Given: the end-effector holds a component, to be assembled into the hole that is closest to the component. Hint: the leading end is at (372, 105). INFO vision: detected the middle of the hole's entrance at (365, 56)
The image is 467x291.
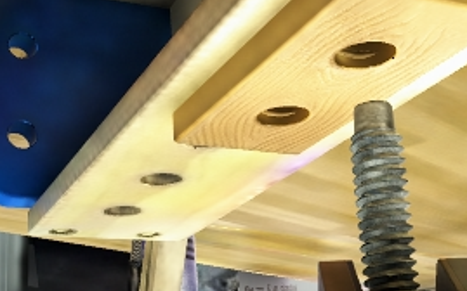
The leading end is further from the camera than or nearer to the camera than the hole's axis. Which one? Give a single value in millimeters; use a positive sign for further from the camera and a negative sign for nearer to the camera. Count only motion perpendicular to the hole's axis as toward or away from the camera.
2
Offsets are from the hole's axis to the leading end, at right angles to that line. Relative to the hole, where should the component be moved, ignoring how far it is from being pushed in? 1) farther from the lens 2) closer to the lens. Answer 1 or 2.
2
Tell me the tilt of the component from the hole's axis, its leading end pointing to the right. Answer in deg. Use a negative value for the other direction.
1
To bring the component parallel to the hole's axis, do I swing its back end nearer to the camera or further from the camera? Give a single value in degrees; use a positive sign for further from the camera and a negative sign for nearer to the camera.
-2
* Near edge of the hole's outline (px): (363, 42)
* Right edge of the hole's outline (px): (396, 51)
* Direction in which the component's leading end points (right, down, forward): [-0.06, -0.96, 0.26]
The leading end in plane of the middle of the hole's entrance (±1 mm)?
No
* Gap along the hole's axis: 11 mm
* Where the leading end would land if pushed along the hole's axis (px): (366, 60)
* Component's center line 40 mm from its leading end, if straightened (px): (395, 287)
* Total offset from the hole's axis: 2 mm
